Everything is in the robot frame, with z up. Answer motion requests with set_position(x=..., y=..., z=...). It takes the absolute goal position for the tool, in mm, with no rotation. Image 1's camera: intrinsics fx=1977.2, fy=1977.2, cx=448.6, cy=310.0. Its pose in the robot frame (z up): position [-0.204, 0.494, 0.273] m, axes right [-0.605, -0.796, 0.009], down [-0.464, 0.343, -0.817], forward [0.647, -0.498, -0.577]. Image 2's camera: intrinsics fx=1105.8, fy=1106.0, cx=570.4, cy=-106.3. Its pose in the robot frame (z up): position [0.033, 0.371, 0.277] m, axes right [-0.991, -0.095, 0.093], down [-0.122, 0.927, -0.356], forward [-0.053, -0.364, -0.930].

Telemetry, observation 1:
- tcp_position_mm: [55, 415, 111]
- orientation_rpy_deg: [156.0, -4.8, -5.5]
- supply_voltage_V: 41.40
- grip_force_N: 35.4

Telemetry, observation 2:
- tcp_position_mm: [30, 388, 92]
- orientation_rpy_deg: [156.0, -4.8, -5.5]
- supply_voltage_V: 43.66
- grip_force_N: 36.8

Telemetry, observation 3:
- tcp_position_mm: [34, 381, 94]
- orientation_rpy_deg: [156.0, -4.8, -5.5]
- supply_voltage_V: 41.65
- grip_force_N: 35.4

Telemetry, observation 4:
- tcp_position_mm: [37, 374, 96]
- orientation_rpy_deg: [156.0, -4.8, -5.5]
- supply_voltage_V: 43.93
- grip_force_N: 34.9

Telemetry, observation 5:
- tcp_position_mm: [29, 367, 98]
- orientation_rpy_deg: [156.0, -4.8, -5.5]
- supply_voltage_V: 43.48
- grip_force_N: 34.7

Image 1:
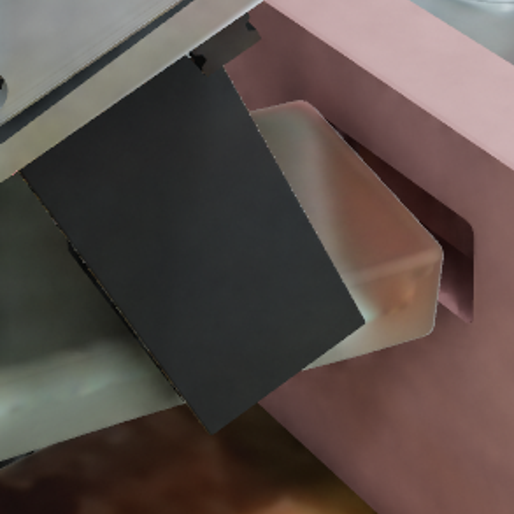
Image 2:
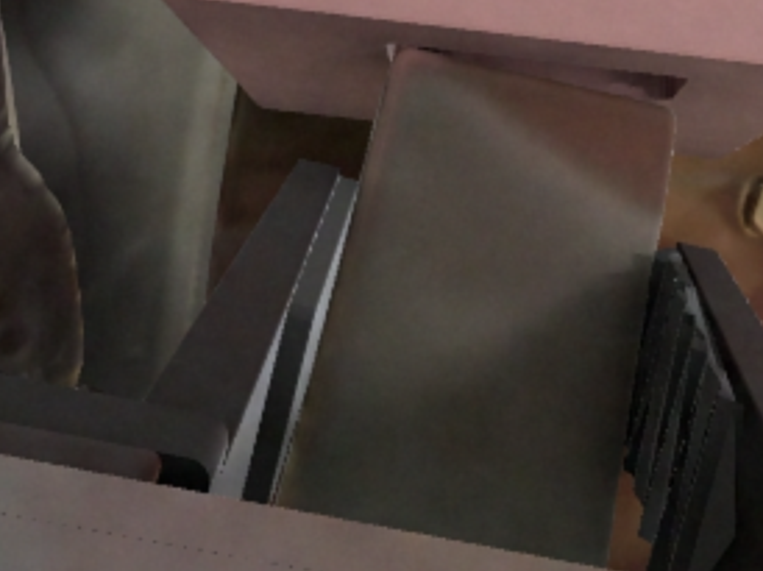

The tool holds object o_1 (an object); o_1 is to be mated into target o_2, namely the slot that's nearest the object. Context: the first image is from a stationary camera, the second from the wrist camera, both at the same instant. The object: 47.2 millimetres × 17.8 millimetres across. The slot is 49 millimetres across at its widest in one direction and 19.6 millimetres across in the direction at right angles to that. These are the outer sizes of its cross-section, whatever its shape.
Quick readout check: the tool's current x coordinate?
29 mm

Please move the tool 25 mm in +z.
set_position(x=29, y=367, z=123)
